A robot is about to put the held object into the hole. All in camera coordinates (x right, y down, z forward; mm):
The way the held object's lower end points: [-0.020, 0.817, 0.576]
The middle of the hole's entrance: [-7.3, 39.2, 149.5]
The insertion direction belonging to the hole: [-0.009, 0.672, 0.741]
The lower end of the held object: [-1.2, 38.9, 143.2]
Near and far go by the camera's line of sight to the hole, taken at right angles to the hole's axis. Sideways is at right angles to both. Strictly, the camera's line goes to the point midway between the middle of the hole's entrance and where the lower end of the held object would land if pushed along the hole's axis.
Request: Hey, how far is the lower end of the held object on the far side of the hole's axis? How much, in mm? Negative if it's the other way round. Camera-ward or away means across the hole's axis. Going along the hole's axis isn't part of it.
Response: -4.3

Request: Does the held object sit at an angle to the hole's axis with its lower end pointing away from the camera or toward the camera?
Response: toward

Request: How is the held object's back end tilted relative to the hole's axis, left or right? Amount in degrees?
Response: right, 1°

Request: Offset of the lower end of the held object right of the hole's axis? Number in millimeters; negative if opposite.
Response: 5.8
